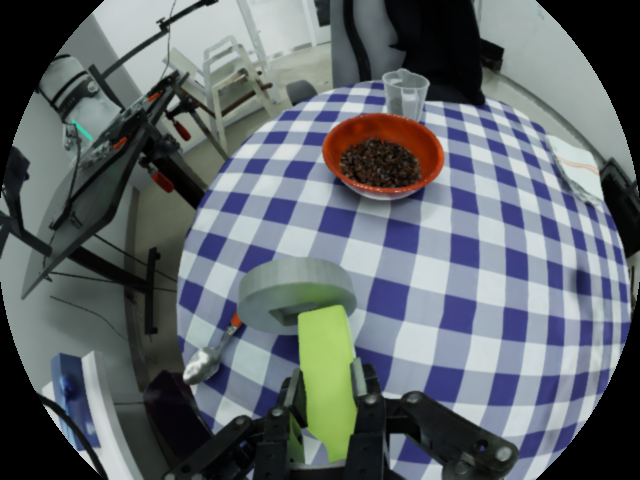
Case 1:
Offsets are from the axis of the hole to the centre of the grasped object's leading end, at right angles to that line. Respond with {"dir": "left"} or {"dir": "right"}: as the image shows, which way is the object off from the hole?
{"dir": "right"}
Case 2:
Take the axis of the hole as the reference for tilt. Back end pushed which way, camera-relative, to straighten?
Away from the camera.
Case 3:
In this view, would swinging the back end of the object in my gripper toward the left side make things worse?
Yes
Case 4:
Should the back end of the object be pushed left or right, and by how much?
Right, 3°
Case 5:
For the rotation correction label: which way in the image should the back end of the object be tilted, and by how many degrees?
Right, 3°
